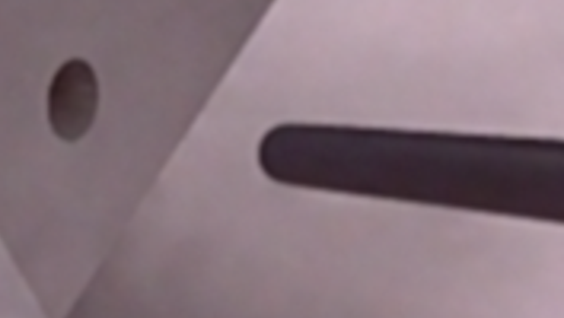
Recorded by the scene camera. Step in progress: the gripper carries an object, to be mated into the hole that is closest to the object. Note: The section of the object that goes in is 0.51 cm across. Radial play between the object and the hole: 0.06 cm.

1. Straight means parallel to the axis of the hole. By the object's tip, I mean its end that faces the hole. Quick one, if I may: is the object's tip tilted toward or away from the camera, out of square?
Away
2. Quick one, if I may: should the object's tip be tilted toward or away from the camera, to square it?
Toward
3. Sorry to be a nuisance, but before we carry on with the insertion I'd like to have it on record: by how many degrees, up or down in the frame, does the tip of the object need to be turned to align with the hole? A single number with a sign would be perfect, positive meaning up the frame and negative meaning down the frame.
+2°
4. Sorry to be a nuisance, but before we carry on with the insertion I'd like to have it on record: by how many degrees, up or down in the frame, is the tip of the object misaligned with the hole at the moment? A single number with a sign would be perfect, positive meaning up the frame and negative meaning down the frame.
-2°
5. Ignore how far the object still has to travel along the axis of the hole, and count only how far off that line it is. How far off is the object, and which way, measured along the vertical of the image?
1.9 mm toward the bottom
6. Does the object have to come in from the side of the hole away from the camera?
Yes
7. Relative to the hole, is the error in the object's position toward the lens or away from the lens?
Away from the lens
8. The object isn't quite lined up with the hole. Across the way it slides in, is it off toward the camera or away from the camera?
away
